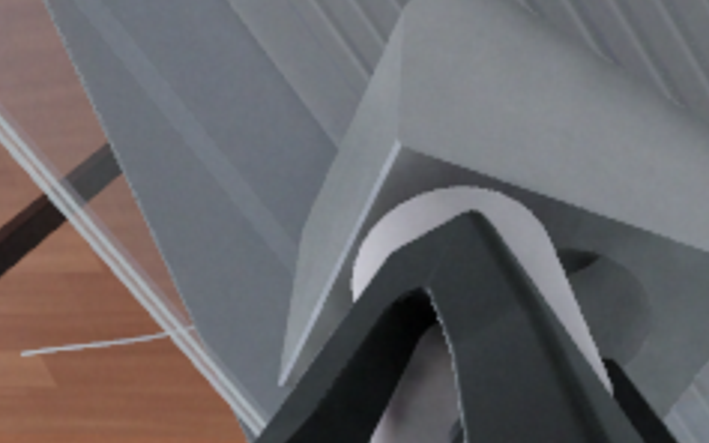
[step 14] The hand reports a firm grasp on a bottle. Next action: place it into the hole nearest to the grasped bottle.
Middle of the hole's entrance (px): (555, 325)
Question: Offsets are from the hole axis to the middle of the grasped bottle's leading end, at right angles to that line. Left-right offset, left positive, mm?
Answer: 15 mm
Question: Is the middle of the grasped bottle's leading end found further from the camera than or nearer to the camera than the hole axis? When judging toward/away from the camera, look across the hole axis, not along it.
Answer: Nearer
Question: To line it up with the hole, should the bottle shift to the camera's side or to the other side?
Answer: the other side
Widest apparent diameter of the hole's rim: 196 px
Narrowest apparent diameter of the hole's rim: 142 px
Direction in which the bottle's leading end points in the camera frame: [-0.26, -0.48, 0.84]
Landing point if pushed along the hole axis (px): (453, 248)
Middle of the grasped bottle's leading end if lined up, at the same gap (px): (558, 346)
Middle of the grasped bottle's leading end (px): (454, 270)
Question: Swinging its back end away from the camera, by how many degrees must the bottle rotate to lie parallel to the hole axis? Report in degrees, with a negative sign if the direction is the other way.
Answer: 6
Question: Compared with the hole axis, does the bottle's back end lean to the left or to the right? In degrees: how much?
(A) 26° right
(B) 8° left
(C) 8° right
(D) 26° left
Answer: C
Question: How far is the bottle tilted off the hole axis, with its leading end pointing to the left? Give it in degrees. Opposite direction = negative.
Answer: 8
